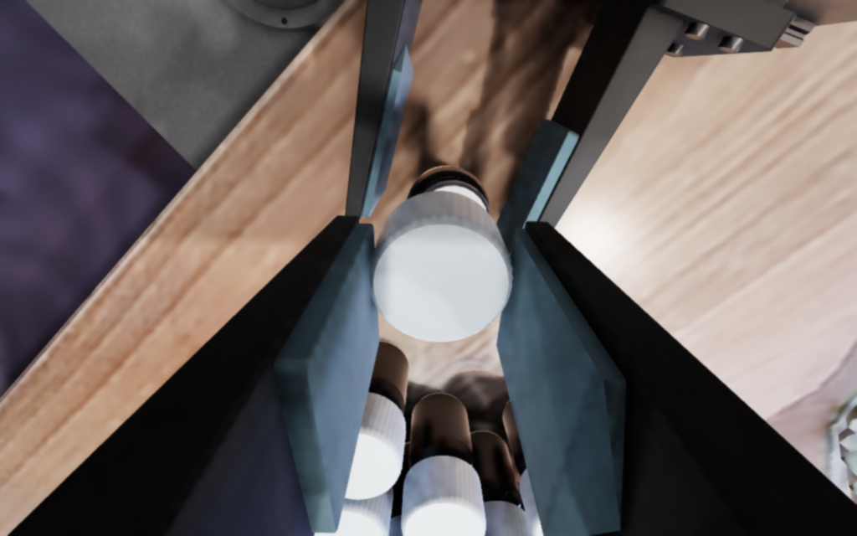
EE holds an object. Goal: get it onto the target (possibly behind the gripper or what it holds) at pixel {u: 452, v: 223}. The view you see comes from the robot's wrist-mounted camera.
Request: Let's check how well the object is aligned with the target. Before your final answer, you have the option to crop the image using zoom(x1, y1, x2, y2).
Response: zoom(350, 110, 580, 340)
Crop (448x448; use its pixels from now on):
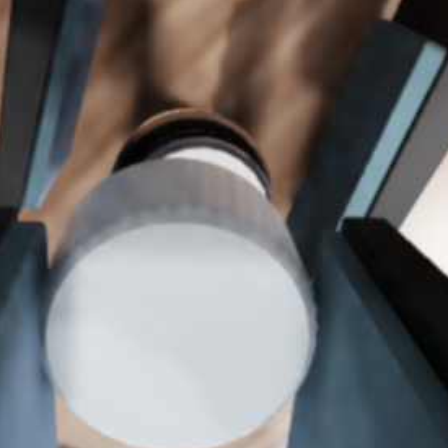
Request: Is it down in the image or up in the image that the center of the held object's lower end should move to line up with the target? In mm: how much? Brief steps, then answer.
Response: Leading end at (174, 274), target at (199, 220)
Gap along the axis ≈ 5.7 mm
Pushed straight on, it lands at (172, 263)
Its miss has a component of 42.5 px down in the image
Scale that way ≈ 8.09 px/mm
Offset = 42.5 / 8.09 = 5.3 mm
So: 5.3 mm up
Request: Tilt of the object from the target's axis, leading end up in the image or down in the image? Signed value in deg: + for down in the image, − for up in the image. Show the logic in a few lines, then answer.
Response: Leading end at (174, 274)
10 mm back along its center line: (175, 316)
If it were straight, that would be at (176, 299)
The difference has a component of 17.2 px down in the image
At about 9.49 px/mm, that's 17.2 / 9.49 = 1.8 mm
Its back end leans asin(1.8 / 10) = 10° that way, so its leading end points up in the image
So: -10
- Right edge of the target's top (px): (270, 220)
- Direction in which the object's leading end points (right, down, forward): [0.01, -0.47, 0.88]
